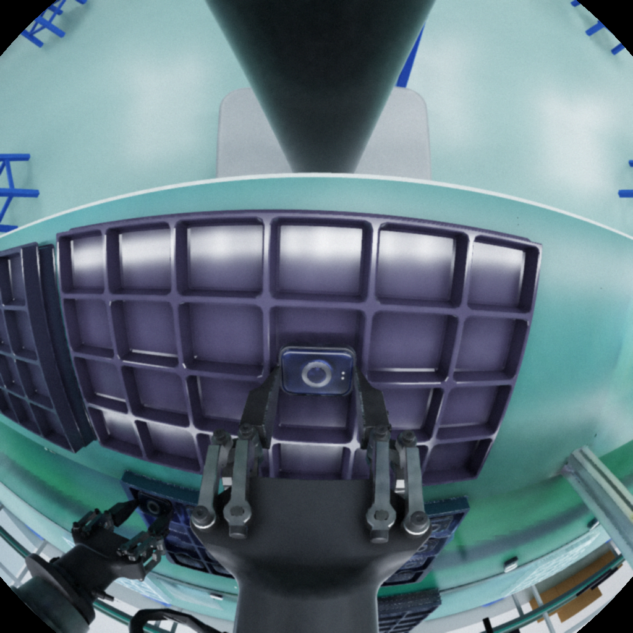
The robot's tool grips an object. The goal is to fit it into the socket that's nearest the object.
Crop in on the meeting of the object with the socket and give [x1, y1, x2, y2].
[230, 280, 390, 440]
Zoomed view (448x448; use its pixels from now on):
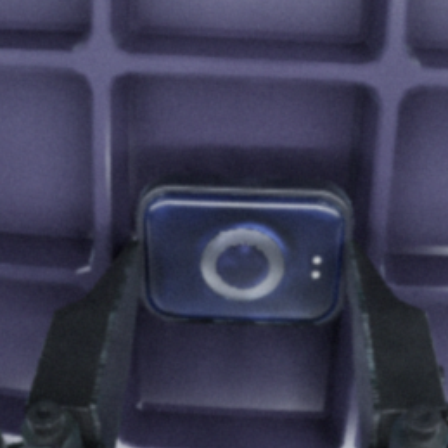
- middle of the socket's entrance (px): (240, 185)
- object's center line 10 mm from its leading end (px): (242, 265)
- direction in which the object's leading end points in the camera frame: [0.03, -0.32, 0.95]
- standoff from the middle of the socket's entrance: 9.5 mm
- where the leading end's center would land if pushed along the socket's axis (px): (244, 229)

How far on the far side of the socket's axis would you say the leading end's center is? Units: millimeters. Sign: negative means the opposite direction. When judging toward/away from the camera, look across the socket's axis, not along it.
12.1

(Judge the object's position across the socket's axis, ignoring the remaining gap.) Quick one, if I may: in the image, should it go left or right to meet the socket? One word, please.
left

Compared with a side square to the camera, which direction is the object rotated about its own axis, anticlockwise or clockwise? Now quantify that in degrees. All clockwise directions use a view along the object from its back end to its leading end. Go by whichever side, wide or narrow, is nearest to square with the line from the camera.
anticlockwise, 2 degrees

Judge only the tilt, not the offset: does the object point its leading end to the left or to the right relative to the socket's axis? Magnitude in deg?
0 degrees

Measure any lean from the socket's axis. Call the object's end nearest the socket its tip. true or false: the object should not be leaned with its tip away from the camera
false
